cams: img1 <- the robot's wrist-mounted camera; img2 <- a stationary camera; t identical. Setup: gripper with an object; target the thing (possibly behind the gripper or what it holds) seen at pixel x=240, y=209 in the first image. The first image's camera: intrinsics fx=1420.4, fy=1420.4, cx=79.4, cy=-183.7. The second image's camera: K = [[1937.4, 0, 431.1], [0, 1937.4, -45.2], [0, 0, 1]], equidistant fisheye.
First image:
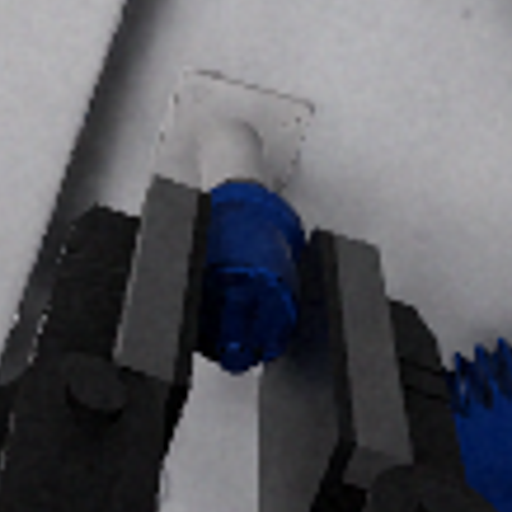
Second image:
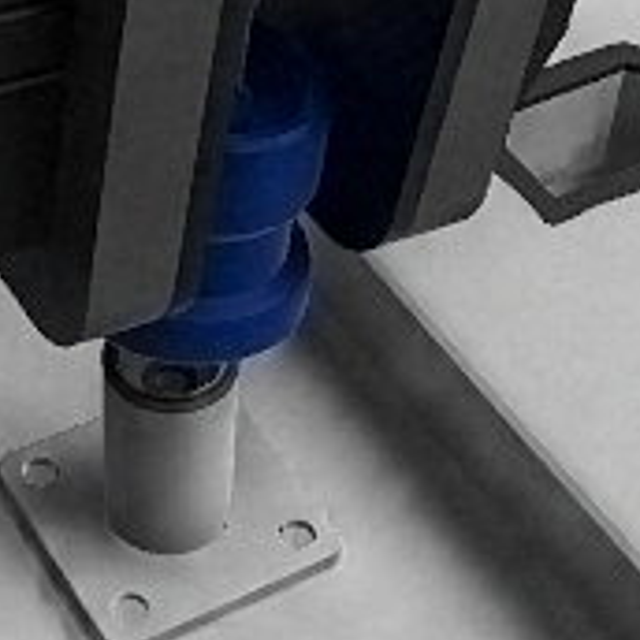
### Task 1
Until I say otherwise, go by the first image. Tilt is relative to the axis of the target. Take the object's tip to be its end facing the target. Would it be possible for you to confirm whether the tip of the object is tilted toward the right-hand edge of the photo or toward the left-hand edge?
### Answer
It is tilted toward the right-hand edge.

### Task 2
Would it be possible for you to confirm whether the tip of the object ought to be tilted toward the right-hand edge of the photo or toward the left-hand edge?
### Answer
It ought to be tilted toward the left-hand edge.

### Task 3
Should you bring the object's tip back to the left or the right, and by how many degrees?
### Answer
The left, 8°
